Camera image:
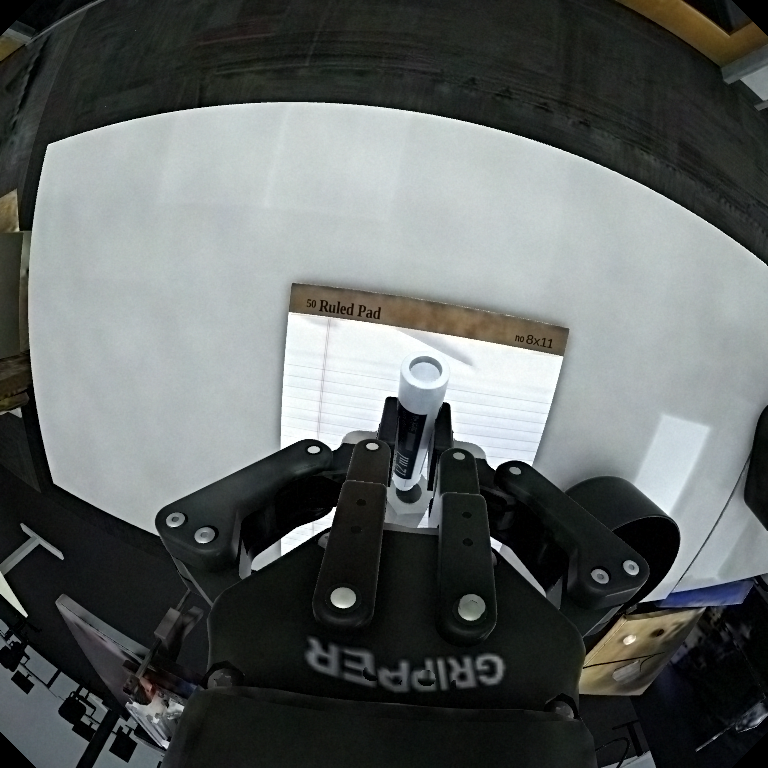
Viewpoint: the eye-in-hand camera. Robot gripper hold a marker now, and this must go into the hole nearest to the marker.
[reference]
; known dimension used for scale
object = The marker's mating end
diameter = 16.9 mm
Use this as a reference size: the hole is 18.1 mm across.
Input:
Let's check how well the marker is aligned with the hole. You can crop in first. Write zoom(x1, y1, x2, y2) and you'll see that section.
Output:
zoom(330, 440, 480, 590)
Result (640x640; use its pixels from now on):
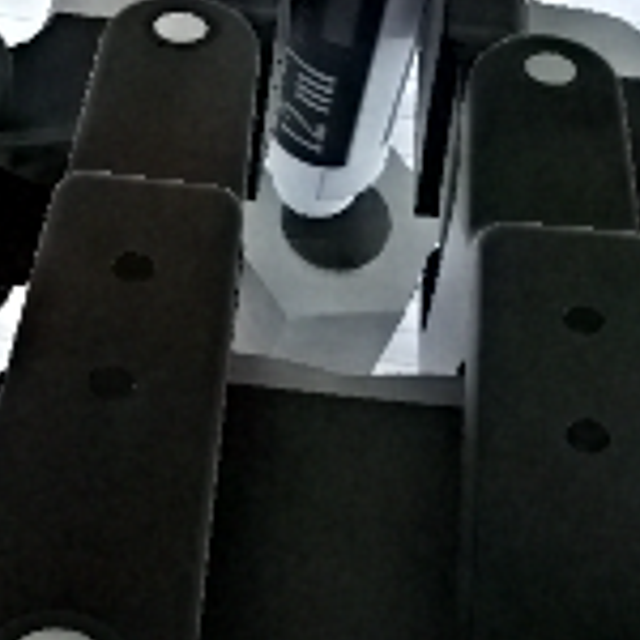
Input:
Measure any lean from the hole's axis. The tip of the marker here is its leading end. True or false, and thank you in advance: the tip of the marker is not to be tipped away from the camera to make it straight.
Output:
True
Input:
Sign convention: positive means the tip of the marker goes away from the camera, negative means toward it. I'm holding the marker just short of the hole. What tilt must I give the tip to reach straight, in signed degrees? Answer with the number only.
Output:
-6
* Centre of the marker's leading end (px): (317, 176)
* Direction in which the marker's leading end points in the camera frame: [-0.02, 0.61, 0.80]
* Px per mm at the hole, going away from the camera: 5.5
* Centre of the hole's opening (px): (336, 220)
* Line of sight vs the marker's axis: 22 degrees
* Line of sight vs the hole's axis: 27 degrees
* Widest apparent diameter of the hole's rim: 112 px
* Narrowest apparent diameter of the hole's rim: 98 px
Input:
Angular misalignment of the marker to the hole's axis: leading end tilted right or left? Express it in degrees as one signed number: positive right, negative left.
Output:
+3
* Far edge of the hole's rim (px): (352, 174)
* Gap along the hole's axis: 34.0 mm
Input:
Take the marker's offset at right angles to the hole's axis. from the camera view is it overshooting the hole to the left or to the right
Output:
to the left
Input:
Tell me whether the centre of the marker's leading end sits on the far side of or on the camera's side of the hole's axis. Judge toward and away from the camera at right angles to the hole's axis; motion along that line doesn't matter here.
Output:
Camera's side
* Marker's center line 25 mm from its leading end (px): (332, 103)
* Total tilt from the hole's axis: 7 degrees
